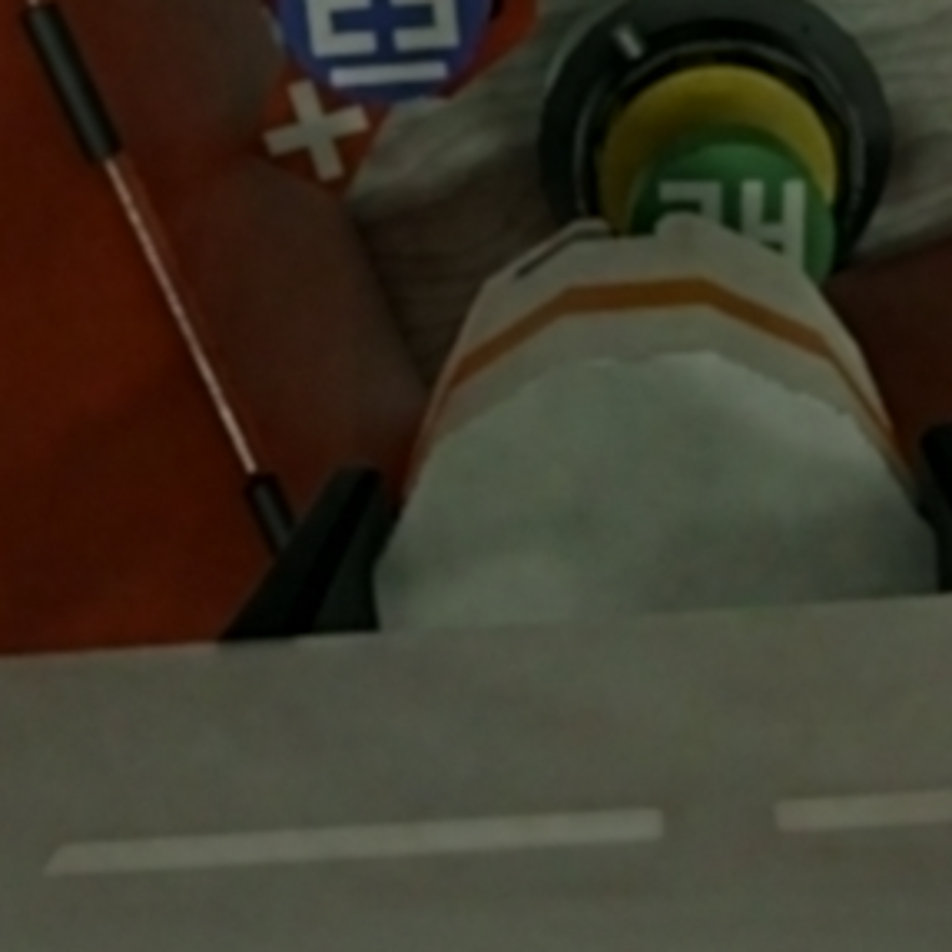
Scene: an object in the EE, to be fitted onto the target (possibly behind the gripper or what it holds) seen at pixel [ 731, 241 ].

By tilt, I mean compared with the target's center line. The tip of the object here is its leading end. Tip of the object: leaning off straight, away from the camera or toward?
Away
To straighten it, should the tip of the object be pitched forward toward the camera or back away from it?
The tip should be pitched forward toward the camera.
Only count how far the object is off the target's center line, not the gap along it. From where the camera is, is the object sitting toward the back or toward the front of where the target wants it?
back
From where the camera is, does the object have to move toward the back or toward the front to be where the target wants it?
front
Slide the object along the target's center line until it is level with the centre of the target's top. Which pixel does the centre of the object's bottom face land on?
(648, 351)
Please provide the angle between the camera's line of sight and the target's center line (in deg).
25
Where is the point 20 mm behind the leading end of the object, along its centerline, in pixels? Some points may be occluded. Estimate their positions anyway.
(653, 489)
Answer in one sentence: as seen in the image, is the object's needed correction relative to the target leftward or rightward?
Its needed correction is rightward.
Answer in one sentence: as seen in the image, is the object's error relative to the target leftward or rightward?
Its error is leftward.
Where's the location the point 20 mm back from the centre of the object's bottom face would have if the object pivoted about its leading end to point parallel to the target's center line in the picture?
(656, 502)
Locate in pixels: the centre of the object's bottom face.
(651, 417)
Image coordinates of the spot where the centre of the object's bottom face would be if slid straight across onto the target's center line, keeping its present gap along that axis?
(743, 297)
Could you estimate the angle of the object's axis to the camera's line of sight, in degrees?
27
